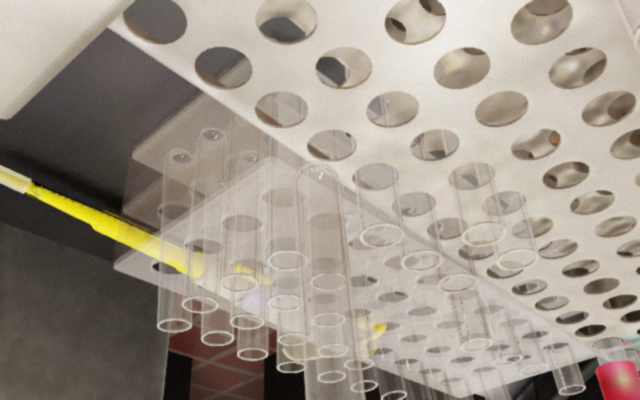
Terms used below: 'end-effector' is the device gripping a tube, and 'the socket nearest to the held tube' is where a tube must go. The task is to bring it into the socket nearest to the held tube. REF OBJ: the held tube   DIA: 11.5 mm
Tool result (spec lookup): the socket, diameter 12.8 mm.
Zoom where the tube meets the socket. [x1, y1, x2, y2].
[240, 50, 540, 350]
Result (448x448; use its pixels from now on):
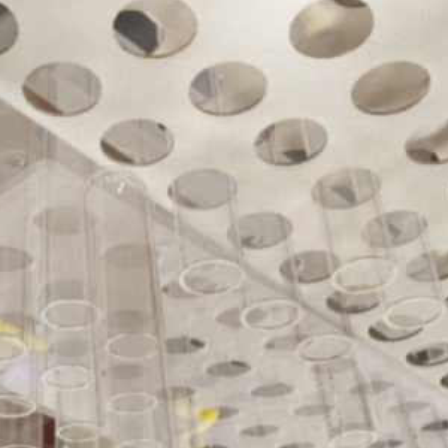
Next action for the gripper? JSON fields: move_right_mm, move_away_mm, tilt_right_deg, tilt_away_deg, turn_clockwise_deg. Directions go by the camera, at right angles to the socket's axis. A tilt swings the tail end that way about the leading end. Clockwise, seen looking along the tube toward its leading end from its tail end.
{"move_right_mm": 4.6, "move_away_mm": 3.2, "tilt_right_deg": -2, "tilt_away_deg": 0, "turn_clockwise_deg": 0}
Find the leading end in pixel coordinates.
(111, 174)
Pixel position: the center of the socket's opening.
(137, 143)
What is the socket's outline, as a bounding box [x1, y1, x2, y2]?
[99, 118, 174, 167]
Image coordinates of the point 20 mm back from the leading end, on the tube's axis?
(120, 277)
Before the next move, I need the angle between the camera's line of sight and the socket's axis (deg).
50
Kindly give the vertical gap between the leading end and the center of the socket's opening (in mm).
8.9
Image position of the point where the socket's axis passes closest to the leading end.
(139, 184)
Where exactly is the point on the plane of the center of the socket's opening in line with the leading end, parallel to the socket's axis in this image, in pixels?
(109, 133)
